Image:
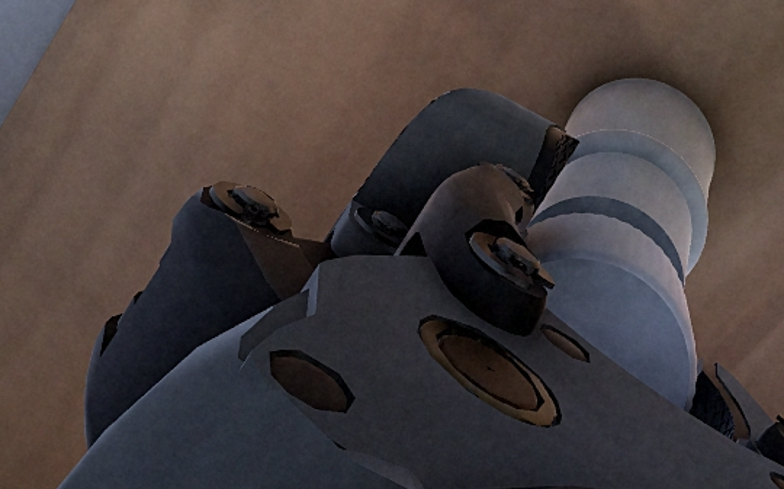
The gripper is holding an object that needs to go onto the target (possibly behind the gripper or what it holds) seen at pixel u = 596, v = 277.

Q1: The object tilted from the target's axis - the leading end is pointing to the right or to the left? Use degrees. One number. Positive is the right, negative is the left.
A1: -4
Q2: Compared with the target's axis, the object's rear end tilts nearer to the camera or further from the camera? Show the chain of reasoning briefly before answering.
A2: If it were straight, the object would be seen about 31° from end-on
It's seen about 19° from end-on
Its rear end leans 31 - 19 = 12° nearer to the camera, so its leading end points further from the camera
Answer: Nearer
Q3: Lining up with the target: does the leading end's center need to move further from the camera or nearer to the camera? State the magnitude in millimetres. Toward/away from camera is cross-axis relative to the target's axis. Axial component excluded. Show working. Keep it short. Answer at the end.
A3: Leading end at (582,317), target at (596,277)
Gap along the axis ≈ 10.5 mm
Pushed straight on, it lands at (592,287)
Its miss has a component of 10.9 px further from the camera
Scale that way ≈ 4.92 px/mm
Offset = 10.9 / 4.92 = 2.2 mm
Answer: 2.2 mm nearer
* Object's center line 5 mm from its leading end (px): (581,327)
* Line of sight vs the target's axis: 29°
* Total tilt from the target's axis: 13°
